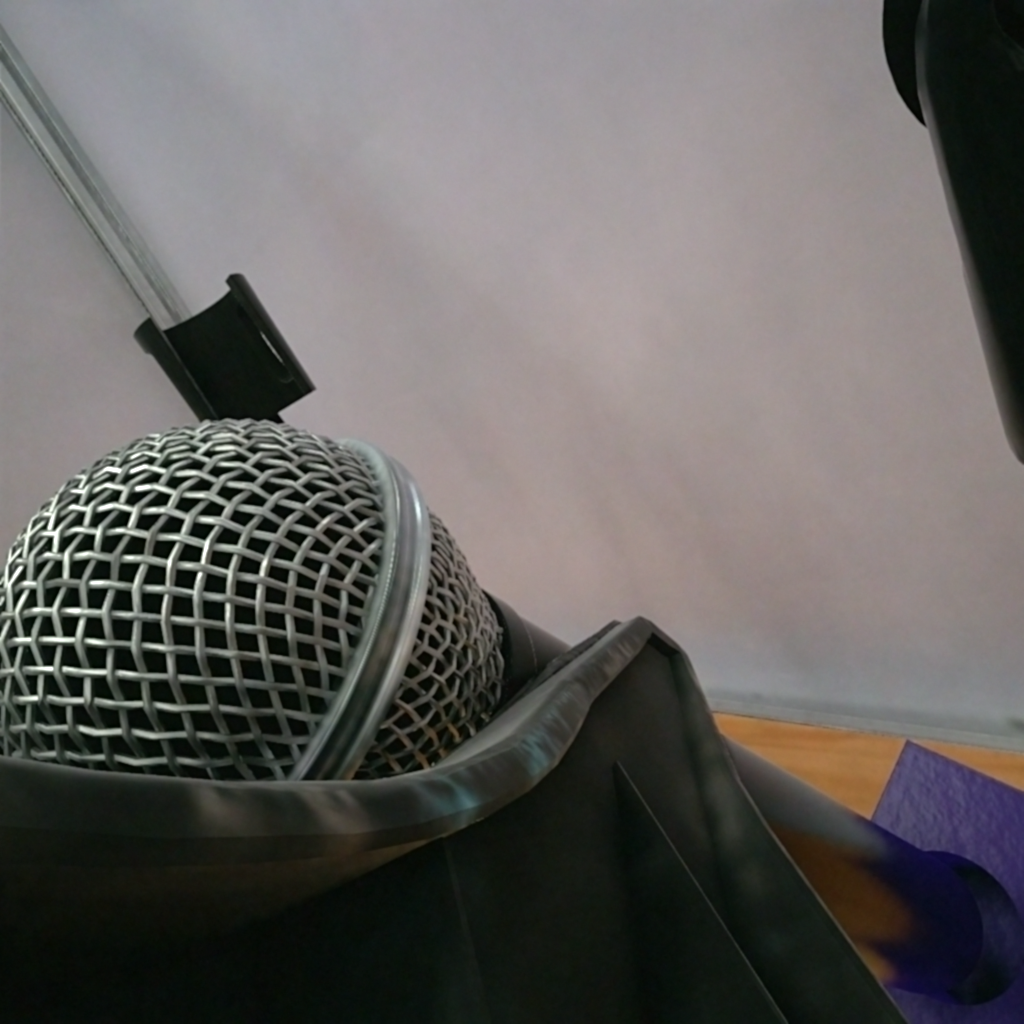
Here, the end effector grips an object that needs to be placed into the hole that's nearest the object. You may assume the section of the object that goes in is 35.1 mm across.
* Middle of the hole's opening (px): x=944, y=924
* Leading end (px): x=912, y=919
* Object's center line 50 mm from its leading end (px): x=835, y=886
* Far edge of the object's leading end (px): x=848, y=896
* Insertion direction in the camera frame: [0.65, 0.44, 0.62]
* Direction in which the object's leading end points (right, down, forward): [0.67, 0.46, 0.58]
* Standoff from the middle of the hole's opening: 16.4 mm
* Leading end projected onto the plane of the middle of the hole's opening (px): x=930, y=925
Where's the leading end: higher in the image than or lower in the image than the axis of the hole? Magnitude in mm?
Lower, 1.5 mm
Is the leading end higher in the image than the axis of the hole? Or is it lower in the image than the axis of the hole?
Lower
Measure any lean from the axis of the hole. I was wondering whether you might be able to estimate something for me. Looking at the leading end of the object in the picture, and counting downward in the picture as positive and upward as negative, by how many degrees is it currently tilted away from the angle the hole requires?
+2°
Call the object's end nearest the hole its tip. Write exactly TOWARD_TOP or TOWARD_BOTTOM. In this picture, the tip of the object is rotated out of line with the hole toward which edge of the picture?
TOWARD_BOTTOM
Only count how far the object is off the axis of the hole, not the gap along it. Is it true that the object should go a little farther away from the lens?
No
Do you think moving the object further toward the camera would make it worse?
No
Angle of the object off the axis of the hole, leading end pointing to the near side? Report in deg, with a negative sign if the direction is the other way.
2
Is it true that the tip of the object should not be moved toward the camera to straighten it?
Yes
